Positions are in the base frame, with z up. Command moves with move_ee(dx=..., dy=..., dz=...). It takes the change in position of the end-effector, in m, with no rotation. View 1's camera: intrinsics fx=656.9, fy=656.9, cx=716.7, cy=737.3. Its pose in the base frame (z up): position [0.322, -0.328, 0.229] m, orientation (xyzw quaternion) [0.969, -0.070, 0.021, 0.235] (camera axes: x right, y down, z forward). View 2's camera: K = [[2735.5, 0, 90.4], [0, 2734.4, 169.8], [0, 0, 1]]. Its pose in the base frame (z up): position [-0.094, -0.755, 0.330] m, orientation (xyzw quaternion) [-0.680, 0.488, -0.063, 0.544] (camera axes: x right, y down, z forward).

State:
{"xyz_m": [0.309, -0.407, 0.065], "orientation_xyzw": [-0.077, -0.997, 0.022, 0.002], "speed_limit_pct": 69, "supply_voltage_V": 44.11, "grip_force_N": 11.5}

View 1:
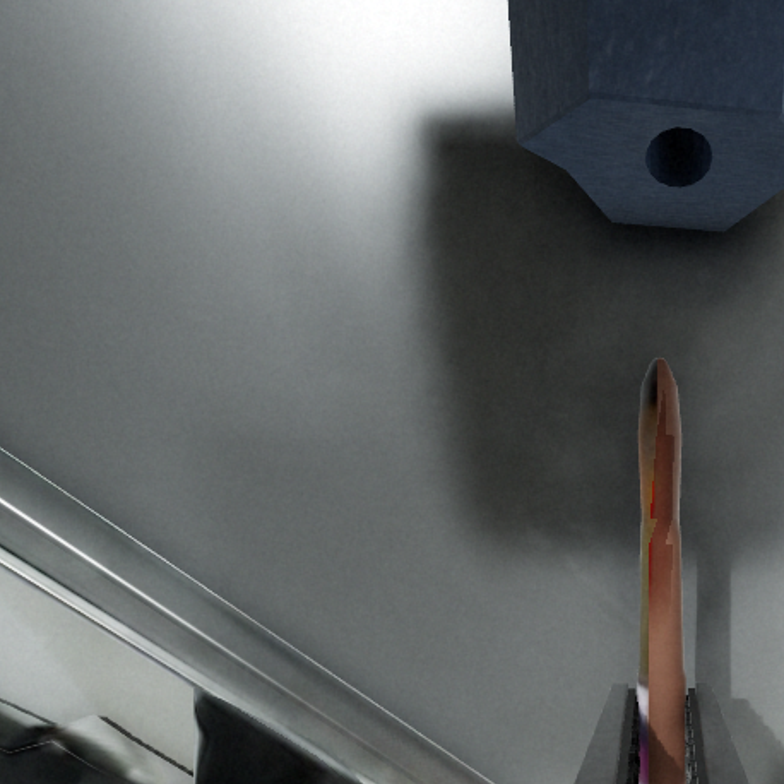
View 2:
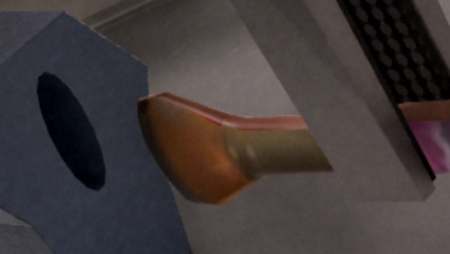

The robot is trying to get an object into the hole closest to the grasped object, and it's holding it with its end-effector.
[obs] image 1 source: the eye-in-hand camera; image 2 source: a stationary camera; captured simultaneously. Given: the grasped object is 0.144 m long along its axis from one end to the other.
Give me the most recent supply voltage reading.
44.11 V

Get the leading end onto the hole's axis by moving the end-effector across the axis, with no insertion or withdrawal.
move_ee(dx=0.003, dy=-0.001, dz=0.002)
